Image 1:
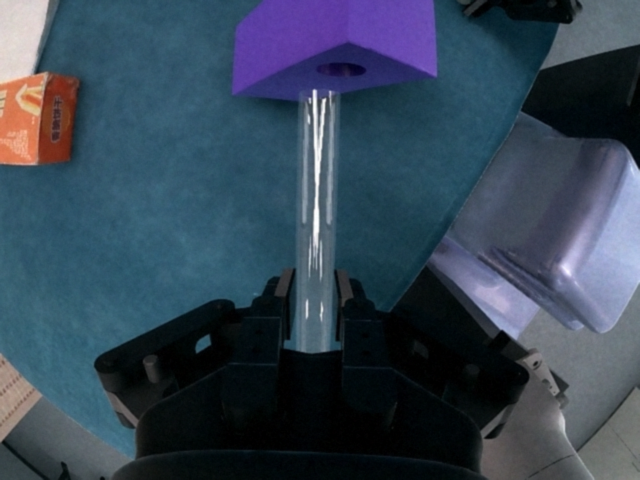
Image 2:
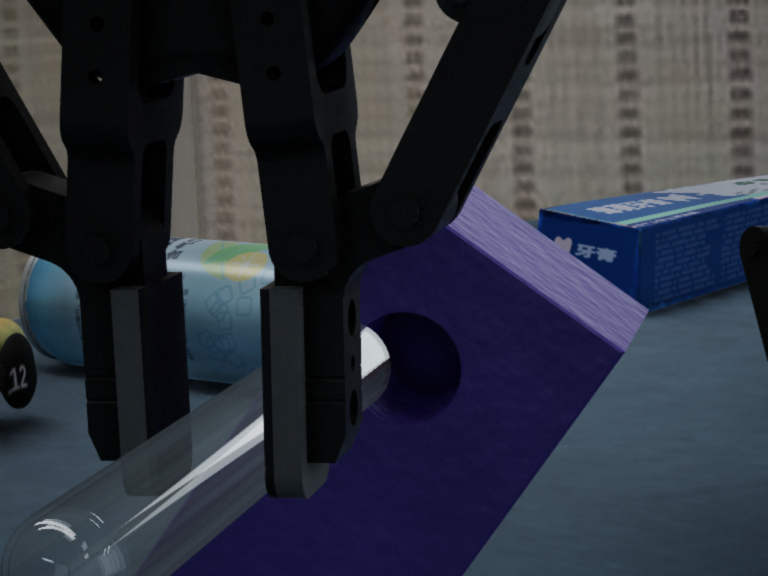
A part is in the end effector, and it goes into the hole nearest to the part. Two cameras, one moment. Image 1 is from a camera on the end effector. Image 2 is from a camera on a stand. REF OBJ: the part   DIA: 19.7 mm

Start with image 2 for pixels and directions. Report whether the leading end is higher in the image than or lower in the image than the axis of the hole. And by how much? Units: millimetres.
Higher, 2.8 mm
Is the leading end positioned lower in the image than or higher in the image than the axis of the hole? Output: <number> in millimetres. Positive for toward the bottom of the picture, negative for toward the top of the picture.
-2.8
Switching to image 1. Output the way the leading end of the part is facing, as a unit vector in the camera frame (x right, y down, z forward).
[0.03, -0.97, -0.25]
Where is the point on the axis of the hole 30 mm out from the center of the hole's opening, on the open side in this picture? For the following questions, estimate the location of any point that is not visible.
(339, 128)
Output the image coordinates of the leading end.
(319, 93)
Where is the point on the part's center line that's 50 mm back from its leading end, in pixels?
(316, 196)
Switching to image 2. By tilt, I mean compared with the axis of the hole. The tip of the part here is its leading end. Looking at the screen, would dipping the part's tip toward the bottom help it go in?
No
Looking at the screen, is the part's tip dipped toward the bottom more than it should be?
Yes
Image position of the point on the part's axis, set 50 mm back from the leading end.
(291, 406)
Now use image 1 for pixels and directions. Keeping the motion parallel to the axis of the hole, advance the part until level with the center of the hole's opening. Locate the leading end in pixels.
(320, 67)
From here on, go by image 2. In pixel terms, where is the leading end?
(346, 365)
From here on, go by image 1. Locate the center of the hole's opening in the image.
(341, 70)
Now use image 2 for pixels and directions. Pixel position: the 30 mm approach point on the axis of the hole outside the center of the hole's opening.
(377, 395)
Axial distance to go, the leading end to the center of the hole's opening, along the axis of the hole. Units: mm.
13.4 mm
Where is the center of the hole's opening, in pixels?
(404, 368)
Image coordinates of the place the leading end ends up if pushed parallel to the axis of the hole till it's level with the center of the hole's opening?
(359, 354)
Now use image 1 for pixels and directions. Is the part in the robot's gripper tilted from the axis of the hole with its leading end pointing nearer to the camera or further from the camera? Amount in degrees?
Further, 2 degrees
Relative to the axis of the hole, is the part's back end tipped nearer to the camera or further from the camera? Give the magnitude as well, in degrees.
Nearer, 2 degrees
